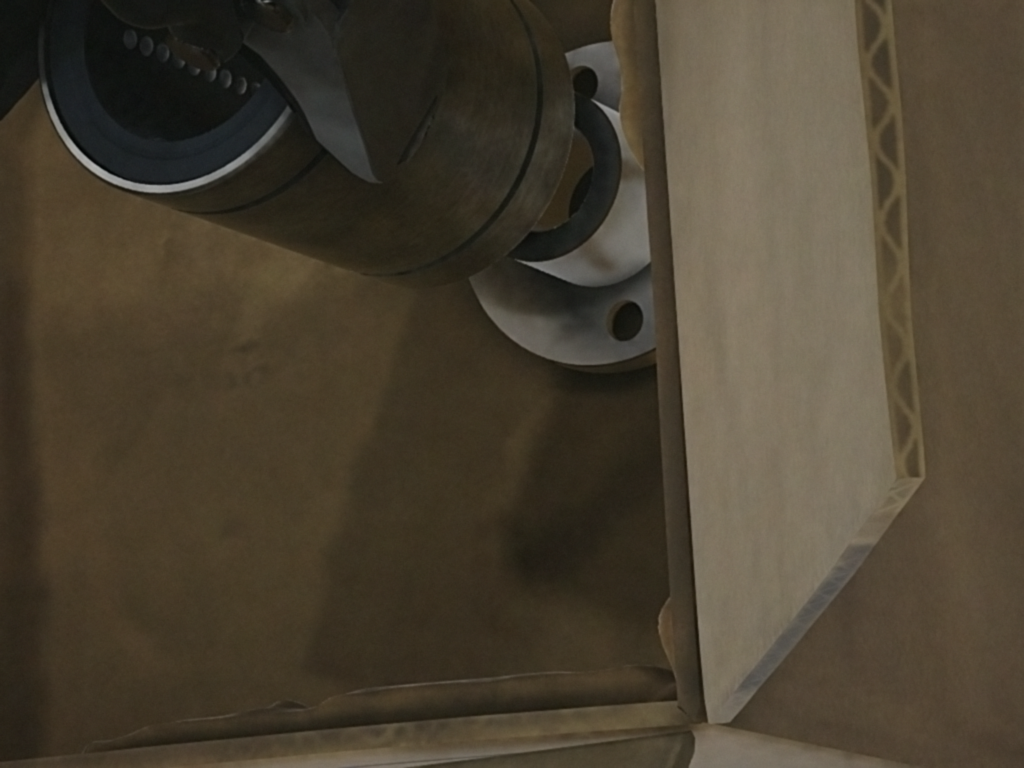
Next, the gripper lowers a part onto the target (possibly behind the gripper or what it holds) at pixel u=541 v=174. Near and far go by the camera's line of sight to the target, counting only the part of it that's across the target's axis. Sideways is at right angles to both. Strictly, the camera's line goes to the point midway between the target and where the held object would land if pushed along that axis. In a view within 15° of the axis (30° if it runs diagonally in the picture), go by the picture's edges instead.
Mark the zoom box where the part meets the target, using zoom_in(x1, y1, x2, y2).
zoom_in(190, 0, 720, 530)
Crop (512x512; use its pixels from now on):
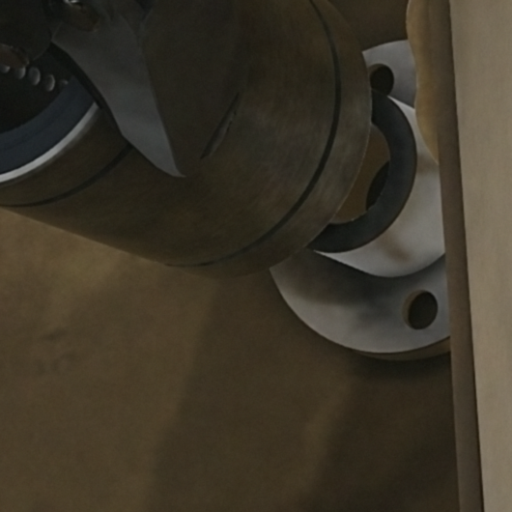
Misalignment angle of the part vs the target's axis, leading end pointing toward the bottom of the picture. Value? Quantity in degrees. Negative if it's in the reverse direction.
-1
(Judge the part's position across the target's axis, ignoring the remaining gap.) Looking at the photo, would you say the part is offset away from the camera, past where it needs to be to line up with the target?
Yes
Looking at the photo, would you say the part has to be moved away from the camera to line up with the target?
No
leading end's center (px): [237, 126]
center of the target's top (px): [339, 168]
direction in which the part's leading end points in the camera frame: [0.50, 0.16, 0.85]
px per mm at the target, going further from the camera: 5.1
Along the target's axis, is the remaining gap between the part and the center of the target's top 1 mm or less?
no
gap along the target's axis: 10.2 mm
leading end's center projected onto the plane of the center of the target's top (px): [268, 140]
